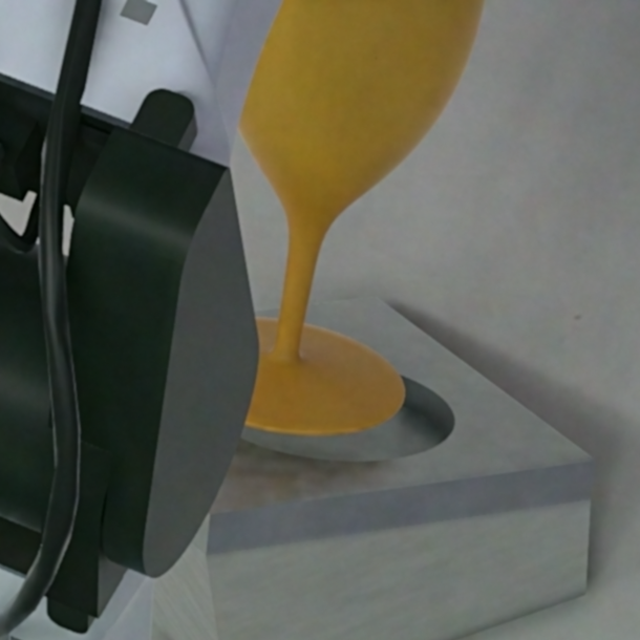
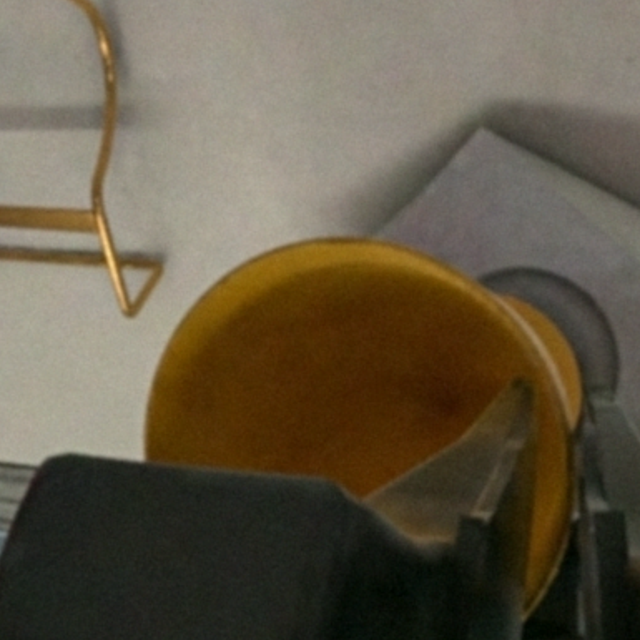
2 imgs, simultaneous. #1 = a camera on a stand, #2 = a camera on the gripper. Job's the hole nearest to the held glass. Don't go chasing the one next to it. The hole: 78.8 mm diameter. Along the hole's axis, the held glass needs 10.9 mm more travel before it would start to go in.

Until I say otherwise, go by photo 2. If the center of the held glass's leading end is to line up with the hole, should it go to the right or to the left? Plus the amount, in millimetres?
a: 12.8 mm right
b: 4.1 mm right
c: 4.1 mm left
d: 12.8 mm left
a
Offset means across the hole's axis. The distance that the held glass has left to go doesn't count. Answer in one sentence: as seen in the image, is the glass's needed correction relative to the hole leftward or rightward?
Its needed correction is rightward.
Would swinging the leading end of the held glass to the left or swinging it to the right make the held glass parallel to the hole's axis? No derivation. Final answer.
Right
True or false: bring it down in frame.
False
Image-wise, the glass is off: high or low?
Low
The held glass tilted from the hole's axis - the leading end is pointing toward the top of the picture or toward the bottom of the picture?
Up
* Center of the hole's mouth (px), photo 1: x=328, y=408
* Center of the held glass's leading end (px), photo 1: x=281, y=377
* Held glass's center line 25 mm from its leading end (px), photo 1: x=293, y=304
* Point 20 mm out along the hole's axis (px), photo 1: x=334, y=348
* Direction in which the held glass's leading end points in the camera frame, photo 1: [-0.14, 0.87, 0.46]
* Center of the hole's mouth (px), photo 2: x=519, y=365
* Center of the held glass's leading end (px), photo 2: x=481, y=391
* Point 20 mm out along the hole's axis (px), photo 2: x=509, y=366
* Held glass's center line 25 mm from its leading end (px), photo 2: x=470, y=397
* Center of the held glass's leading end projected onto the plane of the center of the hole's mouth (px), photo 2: x=487, y=390
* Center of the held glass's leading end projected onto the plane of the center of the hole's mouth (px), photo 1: x=278, y=410
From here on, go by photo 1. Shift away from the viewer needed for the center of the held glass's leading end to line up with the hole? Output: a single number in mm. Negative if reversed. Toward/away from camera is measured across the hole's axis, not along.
6.0
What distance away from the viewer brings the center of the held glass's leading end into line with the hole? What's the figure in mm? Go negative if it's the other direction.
6.0
